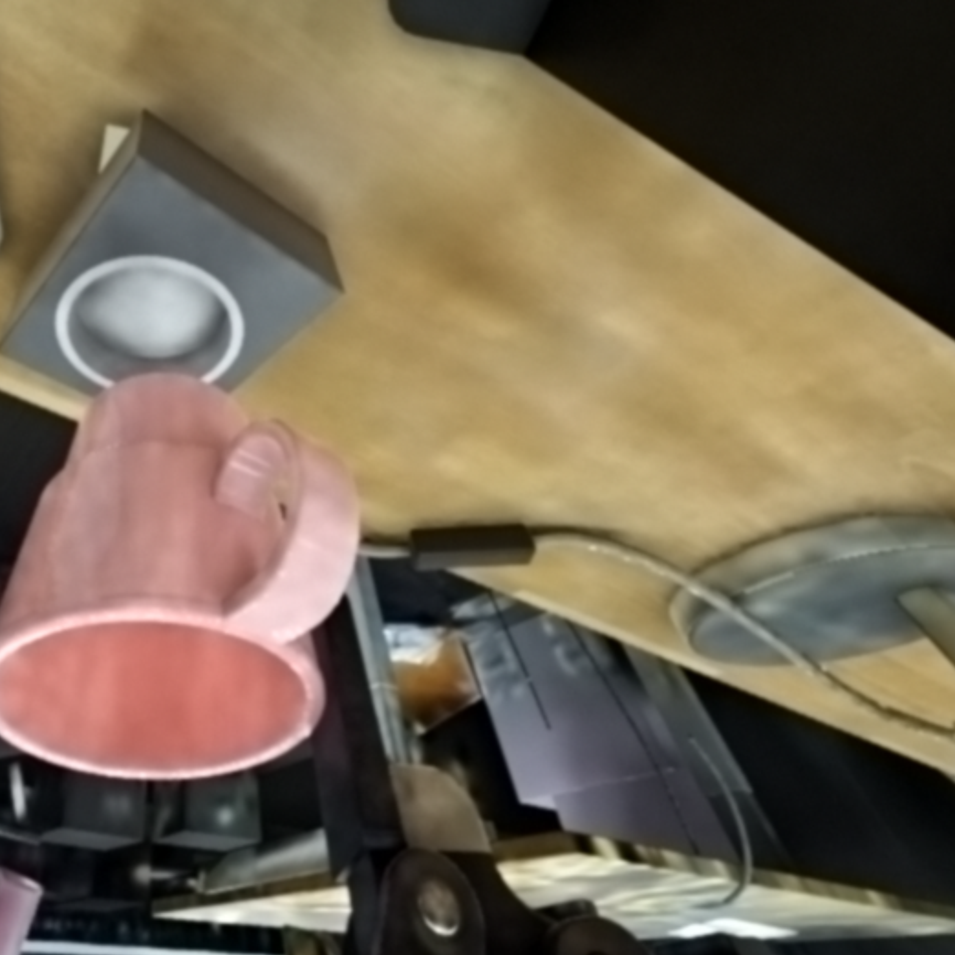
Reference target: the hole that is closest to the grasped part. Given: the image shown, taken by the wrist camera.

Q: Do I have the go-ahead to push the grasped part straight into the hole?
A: No. Tilt the grasped part's back end 6° to the far side, pivoting on its leading end. Shift the grasped part 7 mm left and 6 mm to the near side. Then slide it straight in.

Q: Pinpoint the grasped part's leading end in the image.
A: [165, 437]

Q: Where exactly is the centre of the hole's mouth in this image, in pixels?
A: [149, 333]

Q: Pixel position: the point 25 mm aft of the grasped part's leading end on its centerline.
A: [160, 515]

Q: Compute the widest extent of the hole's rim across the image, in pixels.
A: 166

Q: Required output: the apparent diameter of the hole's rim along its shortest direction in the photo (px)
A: 124

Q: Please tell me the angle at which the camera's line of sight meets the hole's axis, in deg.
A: 42

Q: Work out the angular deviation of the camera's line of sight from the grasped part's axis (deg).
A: 46

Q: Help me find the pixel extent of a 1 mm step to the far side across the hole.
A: 2.4

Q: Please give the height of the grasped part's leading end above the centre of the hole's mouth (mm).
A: 35

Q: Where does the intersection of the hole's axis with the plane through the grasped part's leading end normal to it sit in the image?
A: [141, 421]
